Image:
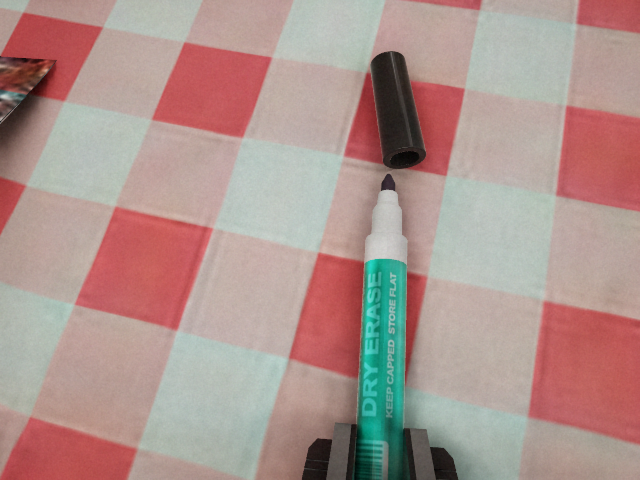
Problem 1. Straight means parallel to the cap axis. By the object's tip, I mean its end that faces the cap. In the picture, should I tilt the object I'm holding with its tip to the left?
Yes
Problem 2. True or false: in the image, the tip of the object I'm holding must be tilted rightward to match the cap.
False
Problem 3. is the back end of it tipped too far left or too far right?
left
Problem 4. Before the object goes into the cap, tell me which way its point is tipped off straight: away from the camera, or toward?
Away
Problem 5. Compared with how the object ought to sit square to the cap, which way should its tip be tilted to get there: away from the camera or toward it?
Toward it
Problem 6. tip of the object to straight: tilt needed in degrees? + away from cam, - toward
-4°
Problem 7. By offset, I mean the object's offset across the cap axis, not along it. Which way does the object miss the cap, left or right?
left
